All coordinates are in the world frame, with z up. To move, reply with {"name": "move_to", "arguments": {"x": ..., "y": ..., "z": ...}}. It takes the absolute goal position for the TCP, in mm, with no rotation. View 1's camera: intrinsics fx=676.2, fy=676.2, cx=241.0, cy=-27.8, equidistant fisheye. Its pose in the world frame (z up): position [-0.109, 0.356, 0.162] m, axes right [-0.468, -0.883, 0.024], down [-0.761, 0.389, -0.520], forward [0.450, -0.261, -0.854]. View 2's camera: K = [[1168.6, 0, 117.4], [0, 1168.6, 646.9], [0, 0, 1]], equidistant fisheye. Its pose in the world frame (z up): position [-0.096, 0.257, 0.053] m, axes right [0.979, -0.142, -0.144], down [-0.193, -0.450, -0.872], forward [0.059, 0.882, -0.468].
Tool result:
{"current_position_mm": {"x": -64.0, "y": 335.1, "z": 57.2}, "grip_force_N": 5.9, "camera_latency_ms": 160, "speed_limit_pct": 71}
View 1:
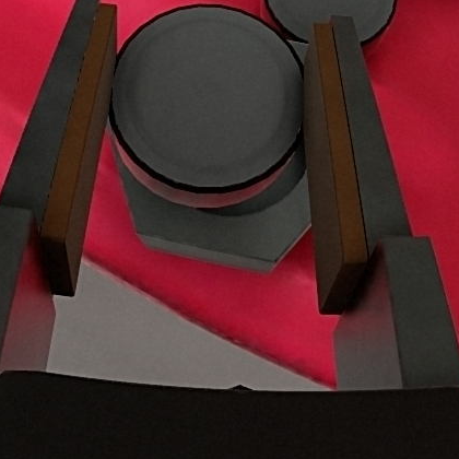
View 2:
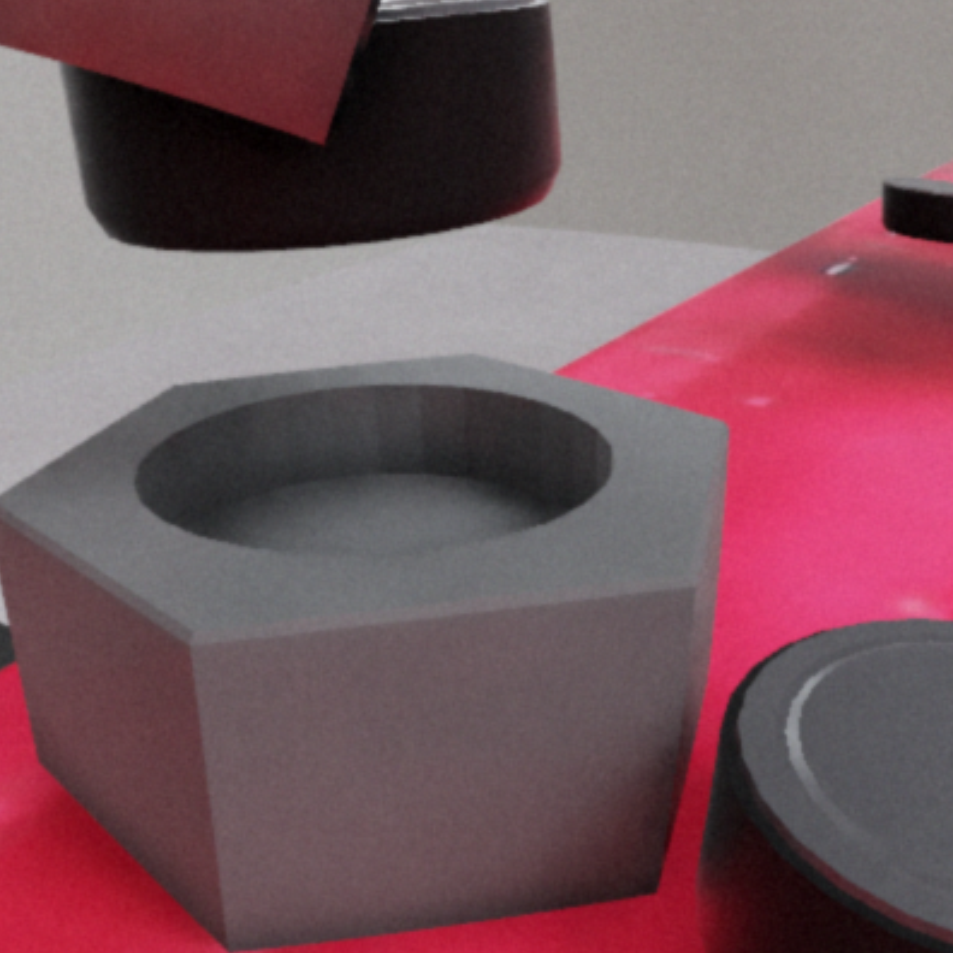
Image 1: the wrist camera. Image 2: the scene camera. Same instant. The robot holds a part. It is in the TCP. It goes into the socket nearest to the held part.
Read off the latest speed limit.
71%
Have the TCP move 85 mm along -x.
{"name": "move_to", "arguments": {"x": -149.0, "y": 335.1, "z": 57.2}}
